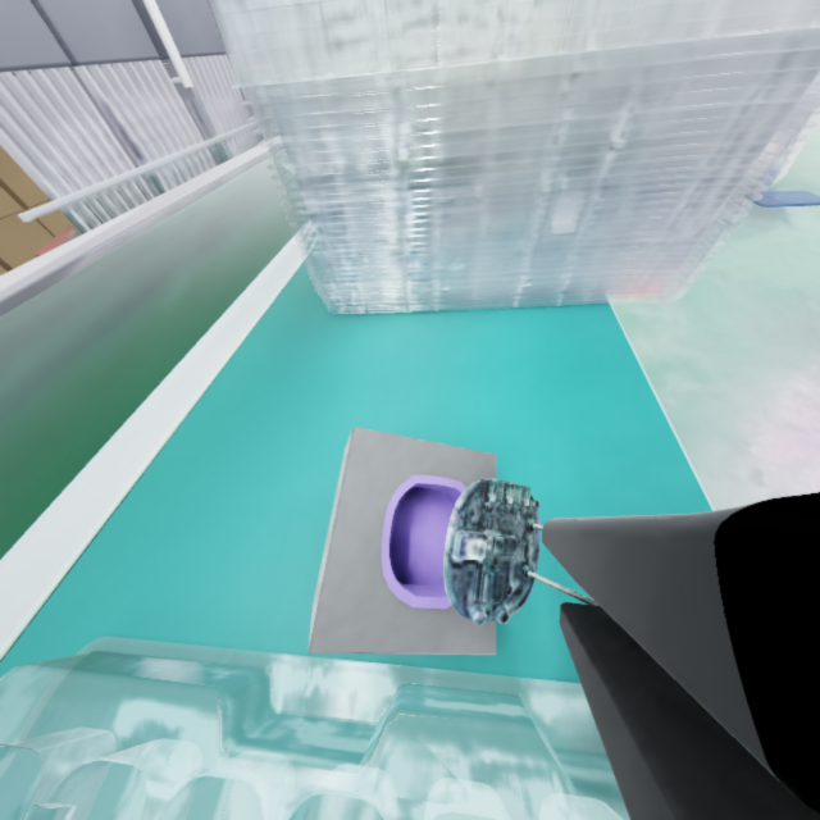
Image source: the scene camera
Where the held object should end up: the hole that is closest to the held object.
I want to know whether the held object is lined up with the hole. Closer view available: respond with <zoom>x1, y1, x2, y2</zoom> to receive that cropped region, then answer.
<zoom>340, 390, 690, 740</zoom>
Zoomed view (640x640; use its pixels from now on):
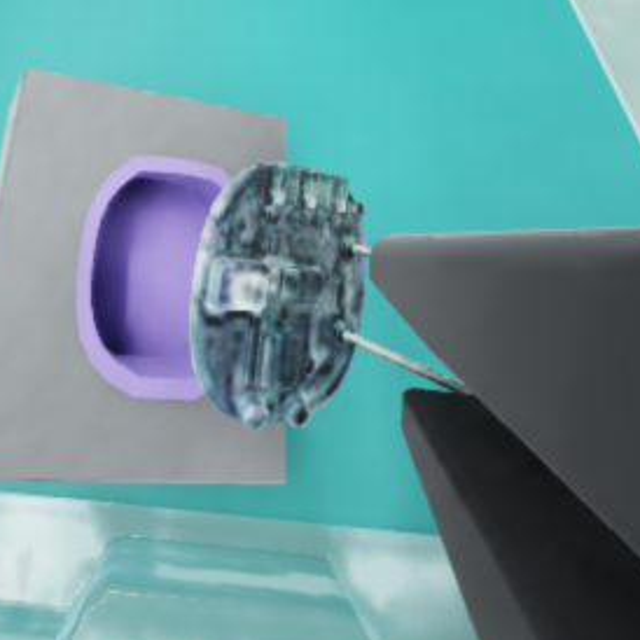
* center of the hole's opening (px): (172, 267)
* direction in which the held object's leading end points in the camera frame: [-0.40, 0.09, 0.91]
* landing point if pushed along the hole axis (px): (174, 261)
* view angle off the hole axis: 22°
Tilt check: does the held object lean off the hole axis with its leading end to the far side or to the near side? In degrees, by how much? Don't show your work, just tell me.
10° to the near side
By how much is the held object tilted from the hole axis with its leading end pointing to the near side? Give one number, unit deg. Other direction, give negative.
10
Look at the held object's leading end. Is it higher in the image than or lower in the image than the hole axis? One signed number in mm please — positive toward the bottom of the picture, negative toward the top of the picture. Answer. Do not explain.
-0.9
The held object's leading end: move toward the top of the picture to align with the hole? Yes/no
no
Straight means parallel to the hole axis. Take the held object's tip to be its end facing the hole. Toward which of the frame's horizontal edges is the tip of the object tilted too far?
Toward the top edge
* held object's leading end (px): (281, 283)
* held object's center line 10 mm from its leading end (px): (363, 326)
